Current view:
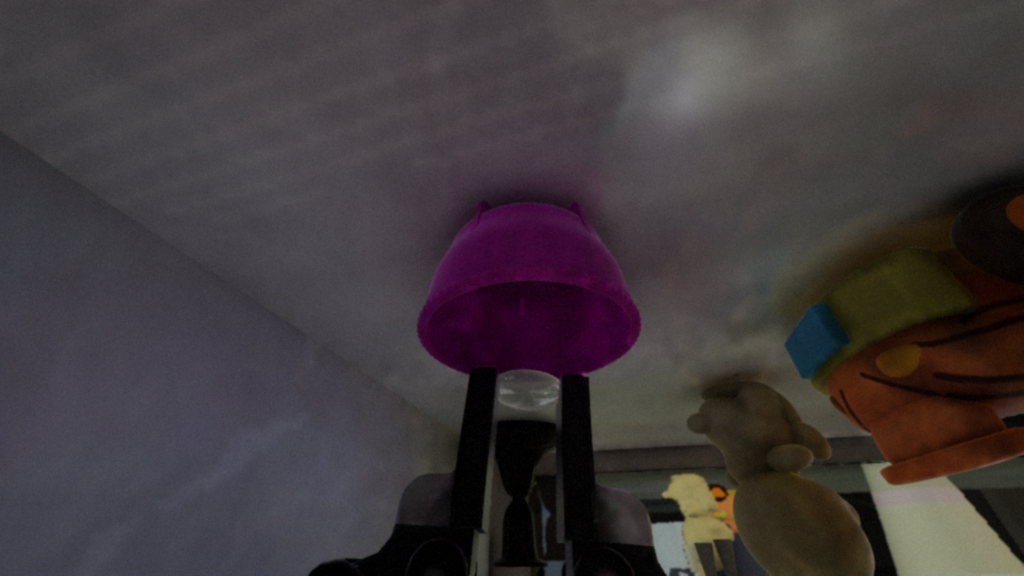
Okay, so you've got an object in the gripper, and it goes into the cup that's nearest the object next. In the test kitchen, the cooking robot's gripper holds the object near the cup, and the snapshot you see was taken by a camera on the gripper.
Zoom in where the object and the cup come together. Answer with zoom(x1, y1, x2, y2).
zoom(340, 210, 690, 560)
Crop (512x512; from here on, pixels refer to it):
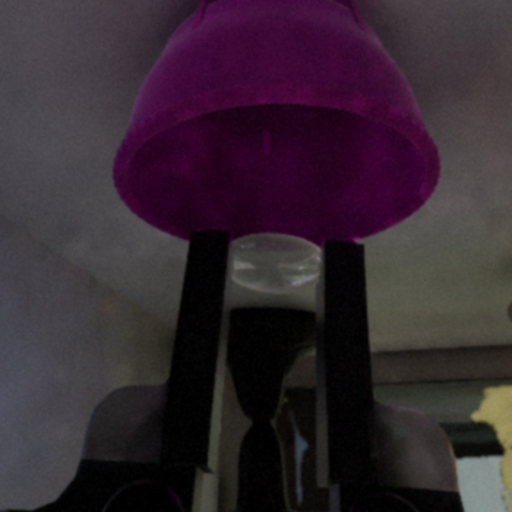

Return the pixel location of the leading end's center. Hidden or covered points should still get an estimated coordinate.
x=274, y=250

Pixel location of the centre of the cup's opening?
x=275, y=193

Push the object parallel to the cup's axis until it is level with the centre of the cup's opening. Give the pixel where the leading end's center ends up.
x=274, y=228

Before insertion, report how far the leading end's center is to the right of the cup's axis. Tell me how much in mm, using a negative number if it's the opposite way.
0

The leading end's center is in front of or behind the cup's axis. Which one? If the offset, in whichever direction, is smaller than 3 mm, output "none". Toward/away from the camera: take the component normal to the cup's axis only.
behind

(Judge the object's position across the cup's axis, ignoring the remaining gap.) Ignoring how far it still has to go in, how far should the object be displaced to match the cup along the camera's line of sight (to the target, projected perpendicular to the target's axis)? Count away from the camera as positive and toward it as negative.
-15 mm

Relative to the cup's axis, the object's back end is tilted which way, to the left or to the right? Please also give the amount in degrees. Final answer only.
left, 4°

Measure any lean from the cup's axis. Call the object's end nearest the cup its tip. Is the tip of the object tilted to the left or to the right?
The tip is tilted to the right.

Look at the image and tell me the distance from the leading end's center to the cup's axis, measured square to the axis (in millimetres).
15 mm
